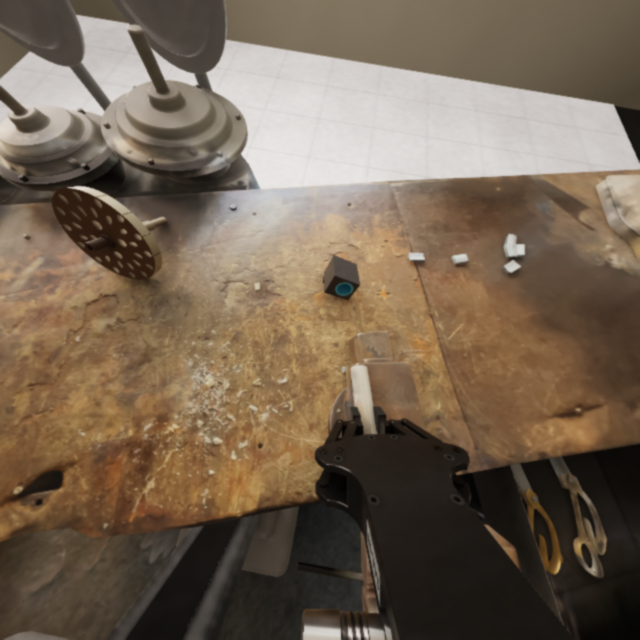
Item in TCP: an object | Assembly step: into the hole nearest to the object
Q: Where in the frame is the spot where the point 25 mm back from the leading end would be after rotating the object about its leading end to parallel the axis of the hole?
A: [361, 390]
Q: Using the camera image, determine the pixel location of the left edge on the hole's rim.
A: [337, 290]
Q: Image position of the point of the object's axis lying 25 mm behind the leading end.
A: [361, 391]
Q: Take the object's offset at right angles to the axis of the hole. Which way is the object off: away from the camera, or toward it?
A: away
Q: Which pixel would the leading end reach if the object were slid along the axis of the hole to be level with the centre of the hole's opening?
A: [349, 295]
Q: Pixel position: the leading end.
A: [358, 367]
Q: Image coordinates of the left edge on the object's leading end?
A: [350, 368]
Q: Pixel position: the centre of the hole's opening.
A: [344, 289]
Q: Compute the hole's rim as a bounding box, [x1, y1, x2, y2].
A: [337, 283, 351, 294]
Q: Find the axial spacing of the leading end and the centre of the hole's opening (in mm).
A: 115.8
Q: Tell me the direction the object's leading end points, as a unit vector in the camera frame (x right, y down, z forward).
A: [-0.01, -0.83, 0.55]
